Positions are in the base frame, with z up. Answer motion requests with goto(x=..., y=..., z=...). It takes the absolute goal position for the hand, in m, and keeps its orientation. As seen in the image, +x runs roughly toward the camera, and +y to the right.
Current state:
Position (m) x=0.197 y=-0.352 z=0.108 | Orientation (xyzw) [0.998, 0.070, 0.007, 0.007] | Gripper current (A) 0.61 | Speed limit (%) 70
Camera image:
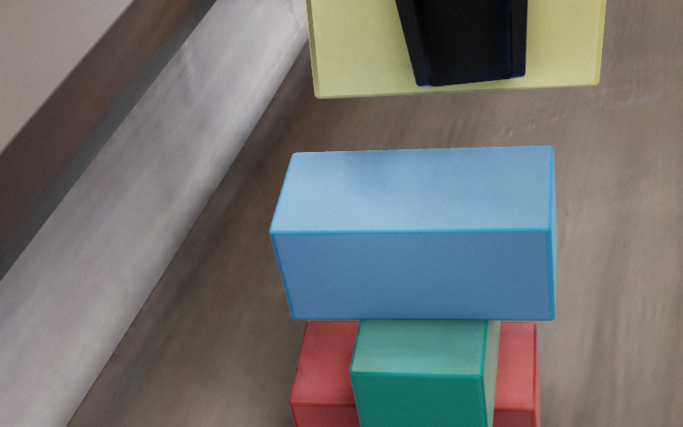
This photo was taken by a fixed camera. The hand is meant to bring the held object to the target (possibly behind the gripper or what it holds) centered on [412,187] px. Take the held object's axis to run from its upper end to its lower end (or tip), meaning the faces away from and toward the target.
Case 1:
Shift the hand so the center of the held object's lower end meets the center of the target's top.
goto(x=0.222, y=-0.360, z=0.092)
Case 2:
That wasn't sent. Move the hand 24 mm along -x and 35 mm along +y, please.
goto(x=0.173, y=-0.317, z=0.108)
